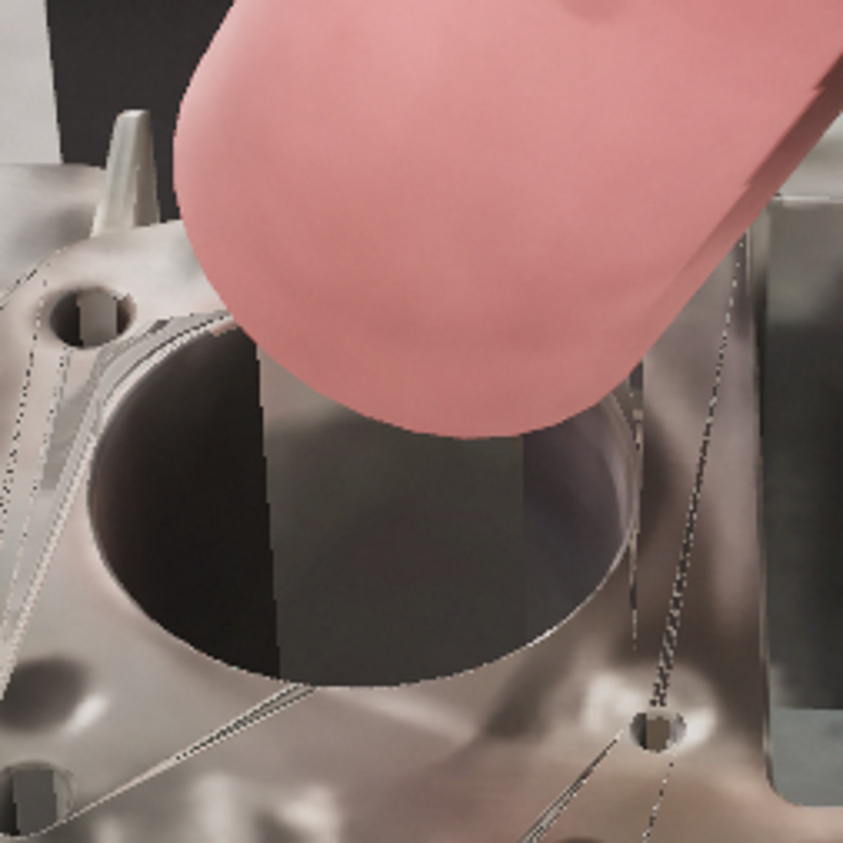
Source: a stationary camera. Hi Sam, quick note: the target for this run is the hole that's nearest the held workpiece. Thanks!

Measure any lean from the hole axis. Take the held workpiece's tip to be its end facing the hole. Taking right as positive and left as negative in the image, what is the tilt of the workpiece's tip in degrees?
-20.8°

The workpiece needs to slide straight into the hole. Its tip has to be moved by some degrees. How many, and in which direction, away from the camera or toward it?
15.9 degrees, toward the camera.

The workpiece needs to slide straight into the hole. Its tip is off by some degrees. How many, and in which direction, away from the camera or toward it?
15.9 degrees, away from the camera.

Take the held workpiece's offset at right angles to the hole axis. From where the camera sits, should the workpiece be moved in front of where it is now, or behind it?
in front

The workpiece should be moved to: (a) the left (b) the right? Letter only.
a
